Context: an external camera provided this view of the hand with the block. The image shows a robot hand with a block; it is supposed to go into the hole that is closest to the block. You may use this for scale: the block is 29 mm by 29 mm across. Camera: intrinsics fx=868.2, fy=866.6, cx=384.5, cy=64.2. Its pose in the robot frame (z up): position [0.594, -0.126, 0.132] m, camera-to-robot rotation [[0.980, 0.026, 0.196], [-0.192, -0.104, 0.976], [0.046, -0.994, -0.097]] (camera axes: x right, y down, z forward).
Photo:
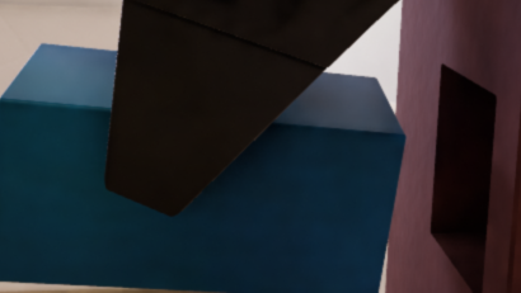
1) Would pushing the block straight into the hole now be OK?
No. Swing the block's back end 4° toward the bottom of the picture, pivoting on its leading end. Twist it 9° counterclockwise, as seen from its back end. Then slide it straight in.

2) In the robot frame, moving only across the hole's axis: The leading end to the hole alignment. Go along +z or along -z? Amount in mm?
+z, 1.7 mm

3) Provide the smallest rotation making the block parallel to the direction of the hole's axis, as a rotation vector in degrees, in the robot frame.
[0, -4, 0]

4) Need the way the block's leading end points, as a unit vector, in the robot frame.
[1.00, 0.00, -0.08]

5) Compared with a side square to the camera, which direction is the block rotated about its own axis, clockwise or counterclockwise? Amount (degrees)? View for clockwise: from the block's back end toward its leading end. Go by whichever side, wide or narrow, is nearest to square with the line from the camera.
clockwise, 24°

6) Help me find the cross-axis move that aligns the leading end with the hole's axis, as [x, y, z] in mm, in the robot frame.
[0.0, 0.1, 1.7]
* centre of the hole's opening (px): (459, 172)
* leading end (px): (377, 182)
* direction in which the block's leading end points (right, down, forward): [0.97, 0.10, 0.20]
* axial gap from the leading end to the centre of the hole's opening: 14.5 mm
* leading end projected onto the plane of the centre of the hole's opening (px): (459, 181)
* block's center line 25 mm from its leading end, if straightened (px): (230, 182)
